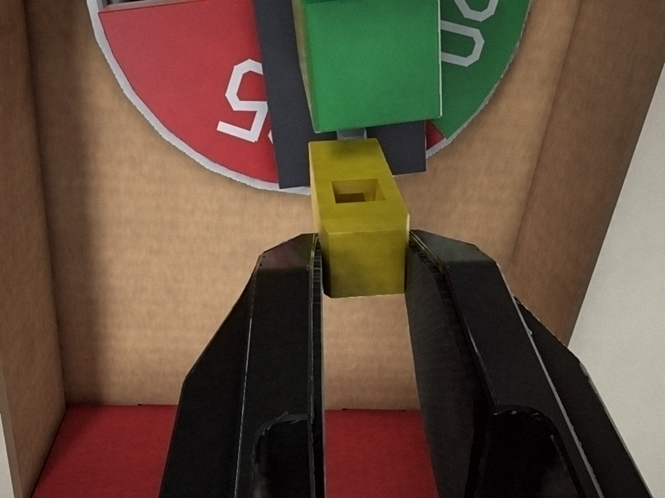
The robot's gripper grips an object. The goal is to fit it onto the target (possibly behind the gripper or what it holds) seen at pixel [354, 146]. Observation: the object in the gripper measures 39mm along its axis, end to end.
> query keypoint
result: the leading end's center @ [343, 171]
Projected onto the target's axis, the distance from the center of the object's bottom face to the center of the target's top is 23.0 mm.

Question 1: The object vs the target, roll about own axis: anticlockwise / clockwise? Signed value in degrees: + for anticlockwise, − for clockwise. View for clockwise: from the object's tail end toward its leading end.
-3
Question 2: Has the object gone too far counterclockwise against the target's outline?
No
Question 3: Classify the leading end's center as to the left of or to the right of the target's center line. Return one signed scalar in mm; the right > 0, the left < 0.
-4.1
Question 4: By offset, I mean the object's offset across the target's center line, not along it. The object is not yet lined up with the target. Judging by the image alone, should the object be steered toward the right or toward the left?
Toward the right
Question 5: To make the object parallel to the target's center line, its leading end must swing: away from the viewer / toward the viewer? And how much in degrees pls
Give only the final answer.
1 degree away
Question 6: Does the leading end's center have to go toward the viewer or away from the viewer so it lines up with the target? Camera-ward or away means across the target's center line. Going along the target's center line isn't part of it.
Away
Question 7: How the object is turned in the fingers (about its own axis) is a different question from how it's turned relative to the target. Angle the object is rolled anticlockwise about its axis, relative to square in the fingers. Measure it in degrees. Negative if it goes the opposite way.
1
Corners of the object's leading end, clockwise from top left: [308, 141], [376, 137], [376, 199], [311, 203]
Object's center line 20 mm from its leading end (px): [354, 212]
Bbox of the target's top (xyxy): [341, 133, 367, 159]
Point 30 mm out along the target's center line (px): [372, 195]
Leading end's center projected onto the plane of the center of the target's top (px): [333, 136]
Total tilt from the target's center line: 1 degree
